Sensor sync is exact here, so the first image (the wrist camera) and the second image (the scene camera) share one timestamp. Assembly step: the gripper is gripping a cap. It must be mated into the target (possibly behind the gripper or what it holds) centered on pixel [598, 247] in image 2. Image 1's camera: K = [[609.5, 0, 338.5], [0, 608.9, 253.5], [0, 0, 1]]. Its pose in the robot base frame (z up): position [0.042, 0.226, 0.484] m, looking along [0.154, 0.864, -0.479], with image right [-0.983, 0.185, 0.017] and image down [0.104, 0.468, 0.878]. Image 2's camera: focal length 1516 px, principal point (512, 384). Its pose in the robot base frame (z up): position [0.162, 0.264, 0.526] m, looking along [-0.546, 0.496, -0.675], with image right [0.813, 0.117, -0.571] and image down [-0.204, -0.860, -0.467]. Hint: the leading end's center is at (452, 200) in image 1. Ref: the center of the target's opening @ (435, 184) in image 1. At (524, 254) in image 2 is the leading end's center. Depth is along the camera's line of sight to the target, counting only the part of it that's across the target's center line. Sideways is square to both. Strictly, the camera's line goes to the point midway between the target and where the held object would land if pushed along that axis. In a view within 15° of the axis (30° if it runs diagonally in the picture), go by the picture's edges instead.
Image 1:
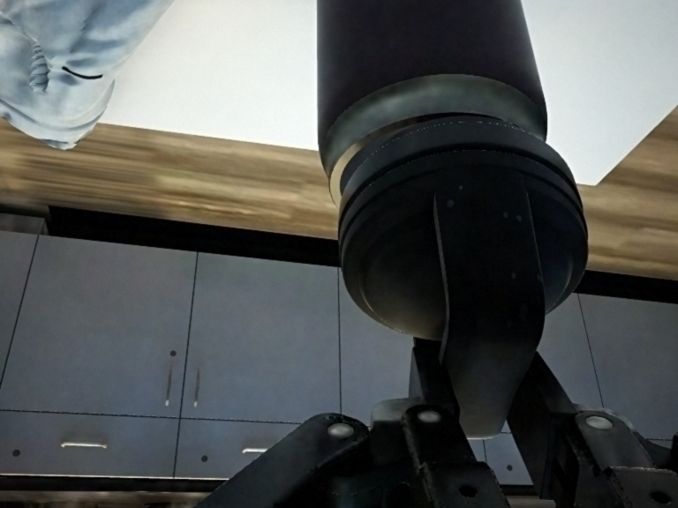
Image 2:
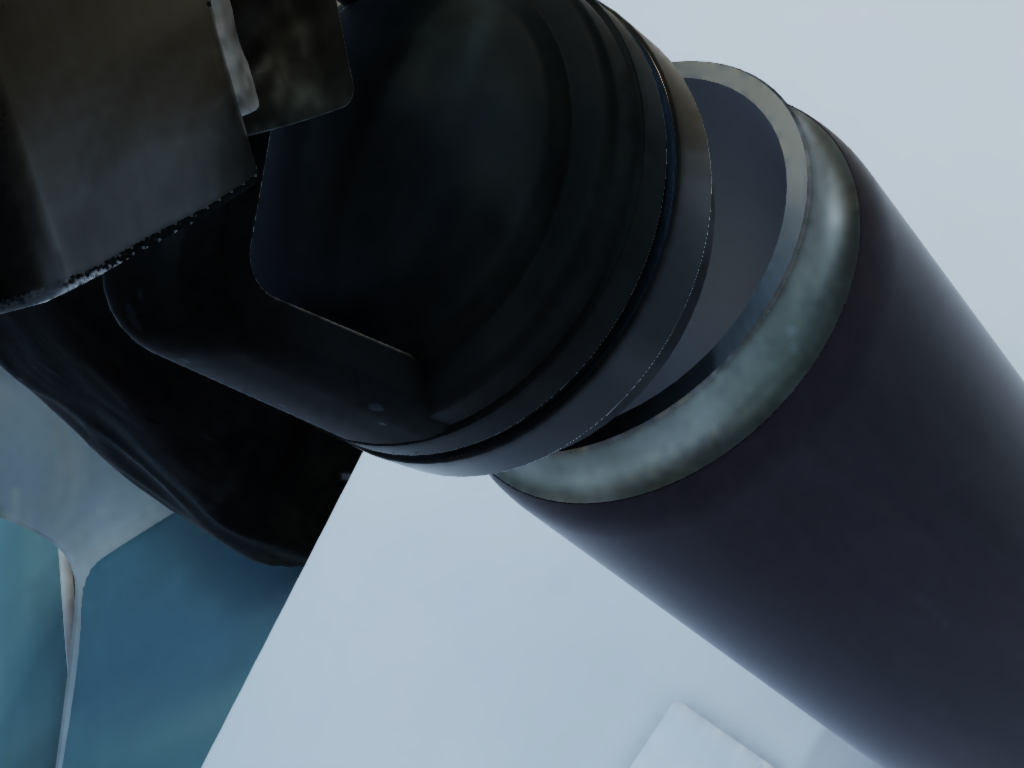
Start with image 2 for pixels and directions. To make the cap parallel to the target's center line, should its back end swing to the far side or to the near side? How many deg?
far side, 11 degrees
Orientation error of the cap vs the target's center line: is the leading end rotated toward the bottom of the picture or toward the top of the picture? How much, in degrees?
up, 8 degrees
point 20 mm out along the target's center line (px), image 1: (440, 231)
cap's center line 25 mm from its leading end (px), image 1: (459, 255)
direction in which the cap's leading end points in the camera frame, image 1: [0.04, -0.75, 0.66]
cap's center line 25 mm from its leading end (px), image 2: (429, 200)
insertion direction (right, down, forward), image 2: [0.57, 0.47, 0.68]
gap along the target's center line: 13.4 mm
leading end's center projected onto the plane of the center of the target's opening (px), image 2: (568, 296)
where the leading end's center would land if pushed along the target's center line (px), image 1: (448, 168)
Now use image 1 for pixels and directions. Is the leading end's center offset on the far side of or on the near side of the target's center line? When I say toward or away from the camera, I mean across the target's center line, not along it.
near side
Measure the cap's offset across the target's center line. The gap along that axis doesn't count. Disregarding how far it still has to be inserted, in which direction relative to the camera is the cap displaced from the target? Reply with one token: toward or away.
toward
